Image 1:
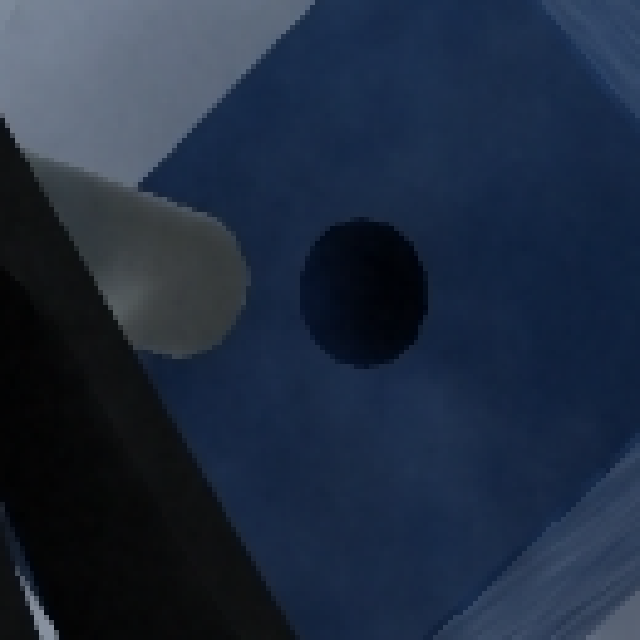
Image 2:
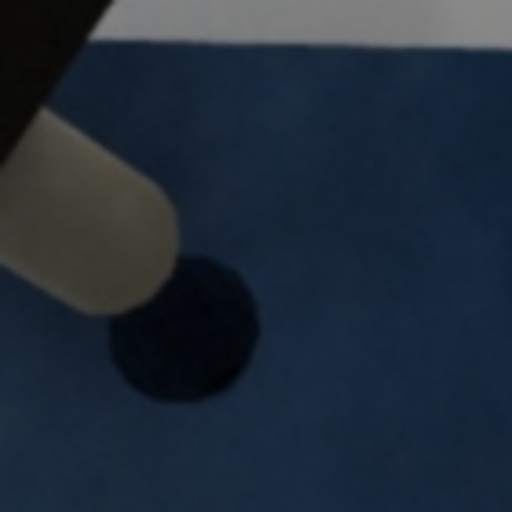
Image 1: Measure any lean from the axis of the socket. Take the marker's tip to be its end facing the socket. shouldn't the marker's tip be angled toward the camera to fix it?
yes

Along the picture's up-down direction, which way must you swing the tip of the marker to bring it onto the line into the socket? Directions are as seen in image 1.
Upward

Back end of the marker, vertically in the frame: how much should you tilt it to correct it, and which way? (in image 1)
8°, down

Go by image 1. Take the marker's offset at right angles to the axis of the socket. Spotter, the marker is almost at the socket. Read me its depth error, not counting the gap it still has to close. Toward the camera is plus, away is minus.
-1.4 mm

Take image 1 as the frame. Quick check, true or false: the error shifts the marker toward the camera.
False

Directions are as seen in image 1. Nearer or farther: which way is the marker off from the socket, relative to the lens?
Farther
